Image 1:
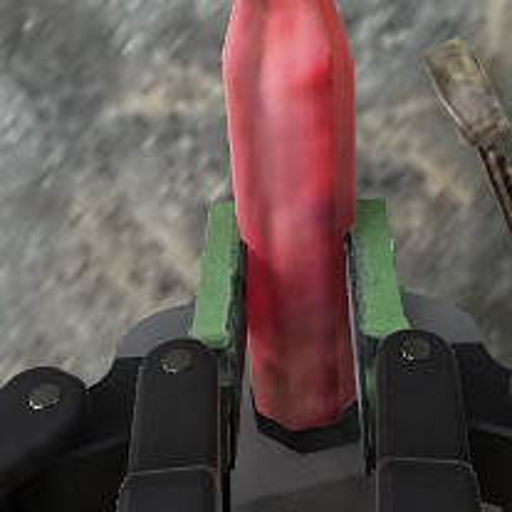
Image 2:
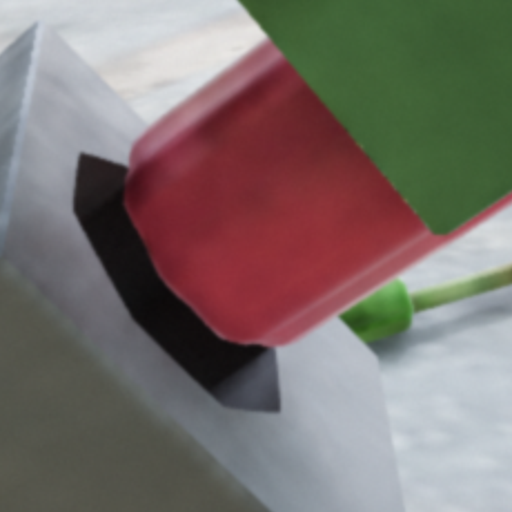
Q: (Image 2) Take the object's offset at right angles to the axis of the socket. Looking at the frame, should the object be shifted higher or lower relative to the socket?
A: Lower

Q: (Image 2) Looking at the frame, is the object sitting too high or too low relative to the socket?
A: Too high

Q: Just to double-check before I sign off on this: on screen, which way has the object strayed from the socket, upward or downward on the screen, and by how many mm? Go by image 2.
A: Upward, 1.3 mm

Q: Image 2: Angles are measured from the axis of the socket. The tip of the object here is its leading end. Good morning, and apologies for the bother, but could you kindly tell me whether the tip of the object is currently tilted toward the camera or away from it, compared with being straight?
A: Away

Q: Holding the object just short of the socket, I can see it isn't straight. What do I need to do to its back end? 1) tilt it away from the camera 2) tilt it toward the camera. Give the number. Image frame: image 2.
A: 1

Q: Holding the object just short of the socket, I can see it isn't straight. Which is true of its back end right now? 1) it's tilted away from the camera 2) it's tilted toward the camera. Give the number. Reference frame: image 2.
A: 2

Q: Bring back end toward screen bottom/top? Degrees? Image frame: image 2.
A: Toward screen top, 2.0°

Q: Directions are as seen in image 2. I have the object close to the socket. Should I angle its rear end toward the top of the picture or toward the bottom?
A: Top

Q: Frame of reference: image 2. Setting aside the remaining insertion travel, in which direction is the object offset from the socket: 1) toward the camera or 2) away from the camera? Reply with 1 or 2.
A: 2

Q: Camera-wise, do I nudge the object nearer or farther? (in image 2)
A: nearer
